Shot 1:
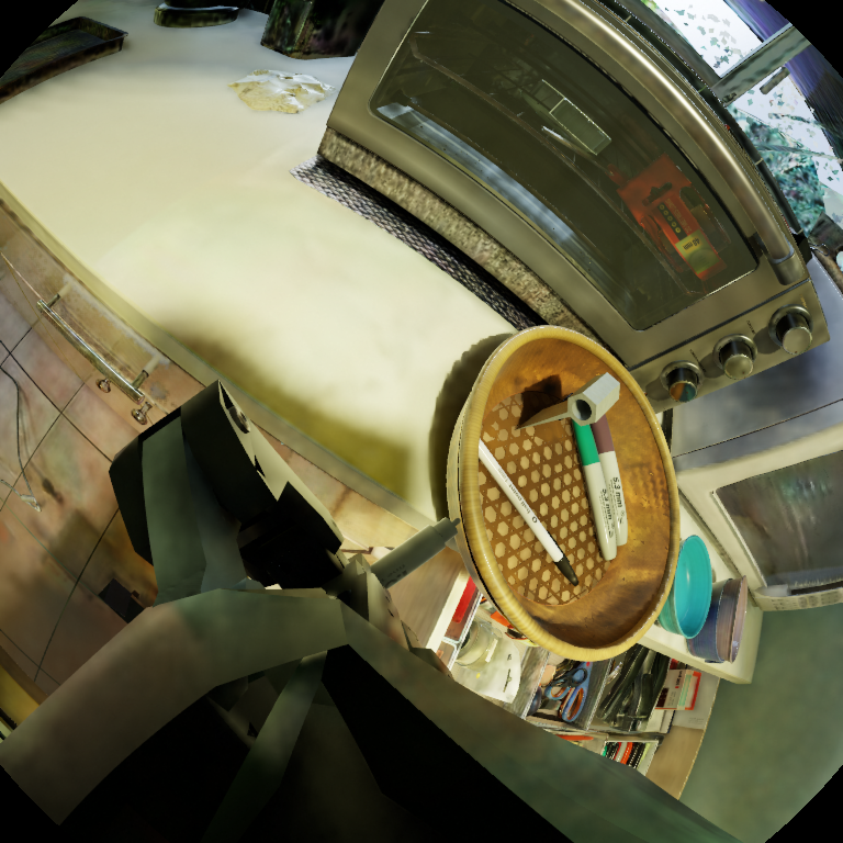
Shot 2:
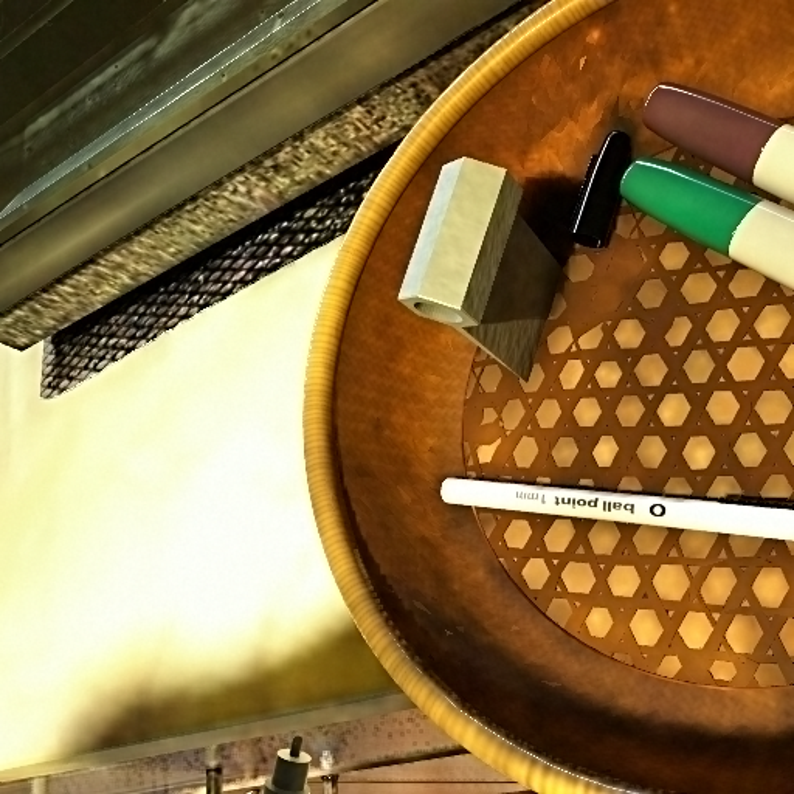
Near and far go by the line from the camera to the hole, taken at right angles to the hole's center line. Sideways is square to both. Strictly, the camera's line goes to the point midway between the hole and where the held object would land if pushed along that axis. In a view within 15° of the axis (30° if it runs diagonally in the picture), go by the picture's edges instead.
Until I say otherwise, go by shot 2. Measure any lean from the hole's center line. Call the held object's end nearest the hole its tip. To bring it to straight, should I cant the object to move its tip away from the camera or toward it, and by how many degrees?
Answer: Tip away from the camera, 6°
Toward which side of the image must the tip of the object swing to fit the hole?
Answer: Right
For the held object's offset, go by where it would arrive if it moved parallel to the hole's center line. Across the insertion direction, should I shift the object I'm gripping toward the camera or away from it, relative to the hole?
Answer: I should shift it away from the camera.
